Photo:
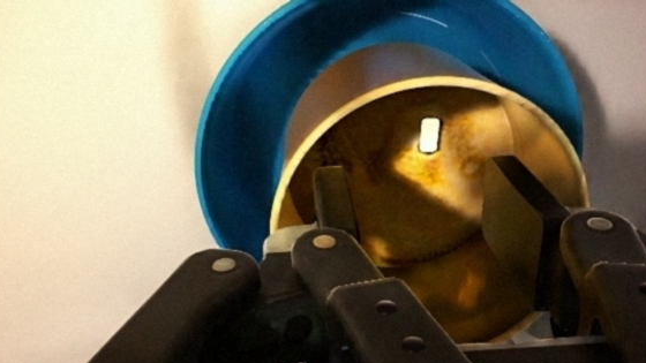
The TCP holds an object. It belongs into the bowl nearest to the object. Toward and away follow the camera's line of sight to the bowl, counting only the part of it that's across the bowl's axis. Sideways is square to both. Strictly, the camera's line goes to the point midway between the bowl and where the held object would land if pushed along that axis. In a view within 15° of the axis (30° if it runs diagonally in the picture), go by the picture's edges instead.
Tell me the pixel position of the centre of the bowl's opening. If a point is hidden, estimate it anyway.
(387, 172)
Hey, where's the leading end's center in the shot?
(392, 152)
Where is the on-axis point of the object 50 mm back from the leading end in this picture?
(423, 227)
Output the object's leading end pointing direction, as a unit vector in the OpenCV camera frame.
[0.00, -0.42, 0.91]
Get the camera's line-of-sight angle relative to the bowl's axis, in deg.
25.0°
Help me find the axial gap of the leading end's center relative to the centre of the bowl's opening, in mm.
2.1 mm
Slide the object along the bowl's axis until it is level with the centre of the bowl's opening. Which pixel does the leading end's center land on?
(391, 149)
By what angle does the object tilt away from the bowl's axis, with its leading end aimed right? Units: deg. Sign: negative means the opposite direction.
-0.6
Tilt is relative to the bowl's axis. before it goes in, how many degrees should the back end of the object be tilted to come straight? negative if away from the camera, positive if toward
-1.5°
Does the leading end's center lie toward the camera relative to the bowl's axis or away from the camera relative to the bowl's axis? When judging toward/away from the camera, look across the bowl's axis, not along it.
Toward
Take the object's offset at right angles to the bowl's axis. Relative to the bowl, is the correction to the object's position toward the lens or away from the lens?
Away from the lens
